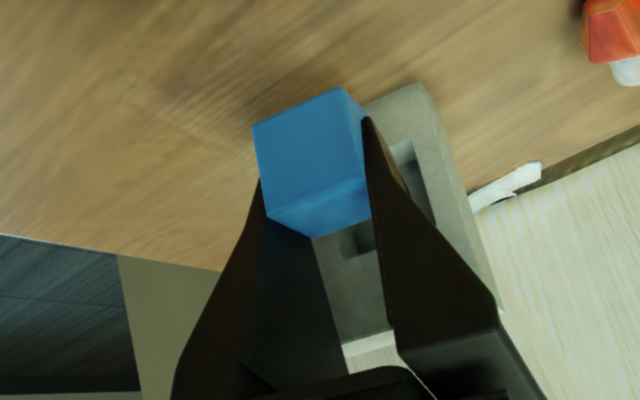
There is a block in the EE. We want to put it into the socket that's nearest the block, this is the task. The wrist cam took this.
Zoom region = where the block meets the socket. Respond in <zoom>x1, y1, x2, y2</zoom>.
<zoom>220, 50, 510, 340</zoom>
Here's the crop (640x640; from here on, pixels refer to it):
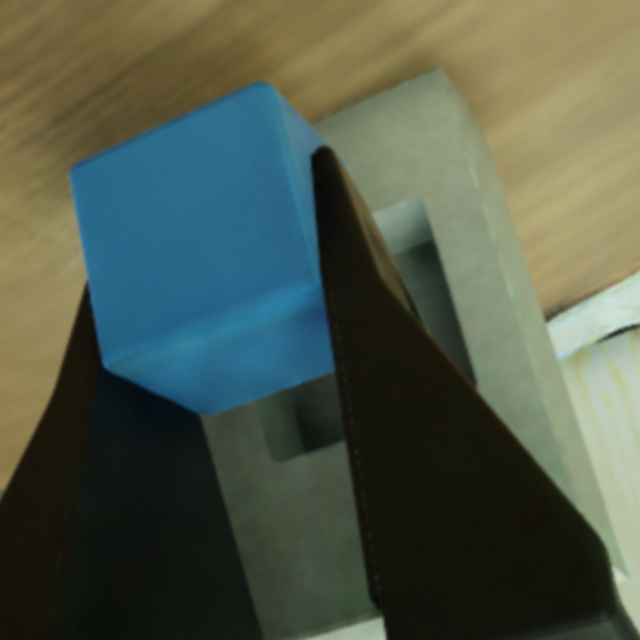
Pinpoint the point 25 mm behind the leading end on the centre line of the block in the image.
[197, 229]
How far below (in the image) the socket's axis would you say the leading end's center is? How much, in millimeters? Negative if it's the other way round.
3.5
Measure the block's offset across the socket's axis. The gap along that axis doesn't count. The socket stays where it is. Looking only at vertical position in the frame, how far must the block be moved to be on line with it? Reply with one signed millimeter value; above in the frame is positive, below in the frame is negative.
+3.5 mm
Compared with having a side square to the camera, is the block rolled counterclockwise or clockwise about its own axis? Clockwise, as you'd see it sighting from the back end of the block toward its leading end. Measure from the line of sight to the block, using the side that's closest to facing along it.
clockwise
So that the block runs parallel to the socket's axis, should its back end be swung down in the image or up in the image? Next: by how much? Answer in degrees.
up, 1°
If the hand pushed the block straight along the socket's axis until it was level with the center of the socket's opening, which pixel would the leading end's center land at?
[350, 348]
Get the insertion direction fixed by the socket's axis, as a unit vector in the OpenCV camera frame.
[0.45, 0.30, 0.84]
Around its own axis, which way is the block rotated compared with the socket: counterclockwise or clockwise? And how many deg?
0°
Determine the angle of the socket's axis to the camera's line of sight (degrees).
28°
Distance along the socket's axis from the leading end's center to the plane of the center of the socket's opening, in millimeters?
29.2 mm
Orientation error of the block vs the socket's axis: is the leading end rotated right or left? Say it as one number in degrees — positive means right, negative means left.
-1
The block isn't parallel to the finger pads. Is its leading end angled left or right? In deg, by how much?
0°
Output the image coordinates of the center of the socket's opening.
[346, 328]
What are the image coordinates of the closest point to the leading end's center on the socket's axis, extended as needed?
[272, 267]
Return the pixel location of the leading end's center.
[276, 289]
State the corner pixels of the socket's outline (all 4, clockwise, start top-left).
[229, 272], [421, 193], [480, 393], [271, 466]
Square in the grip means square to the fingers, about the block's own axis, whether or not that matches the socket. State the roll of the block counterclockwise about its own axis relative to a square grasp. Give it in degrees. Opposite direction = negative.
1
